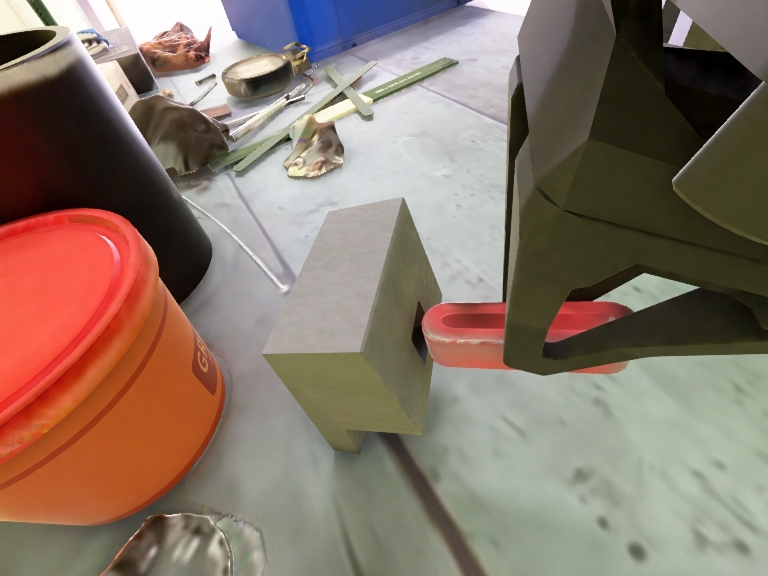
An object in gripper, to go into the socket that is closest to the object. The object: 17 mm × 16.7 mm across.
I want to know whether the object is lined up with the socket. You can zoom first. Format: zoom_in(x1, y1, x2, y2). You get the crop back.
zoom_in(370, 200, 630, 460)
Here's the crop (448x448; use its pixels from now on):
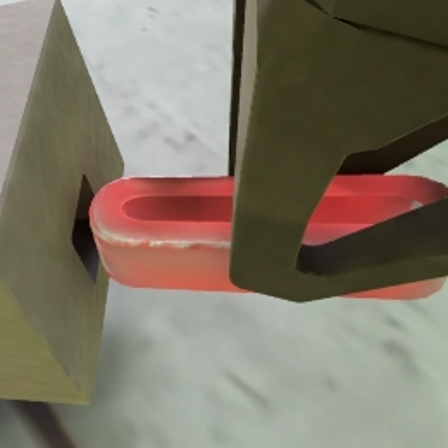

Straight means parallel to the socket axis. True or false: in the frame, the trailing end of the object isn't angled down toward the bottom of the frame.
False

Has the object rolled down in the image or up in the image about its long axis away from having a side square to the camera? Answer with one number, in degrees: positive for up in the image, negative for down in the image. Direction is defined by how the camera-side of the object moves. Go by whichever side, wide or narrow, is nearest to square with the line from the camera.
33

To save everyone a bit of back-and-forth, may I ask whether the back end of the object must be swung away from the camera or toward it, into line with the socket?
Toward

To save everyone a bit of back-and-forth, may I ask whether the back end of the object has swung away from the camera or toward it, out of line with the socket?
Away

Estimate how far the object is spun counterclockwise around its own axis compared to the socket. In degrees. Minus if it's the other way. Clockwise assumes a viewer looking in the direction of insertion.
1

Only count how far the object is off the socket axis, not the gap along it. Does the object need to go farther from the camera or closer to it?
Farther from the camera, by 4 mm.
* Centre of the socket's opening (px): (89, 228)
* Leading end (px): (95, 230)
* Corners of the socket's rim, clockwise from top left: (83, 171), (105, 218), (95, 286), (70, 241)
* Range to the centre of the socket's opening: 13.9 cm
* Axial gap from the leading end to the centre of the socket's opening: 3 mm
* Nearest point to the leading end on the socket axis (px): (101, 228)
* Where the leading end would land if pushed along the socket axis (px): (83, 230)
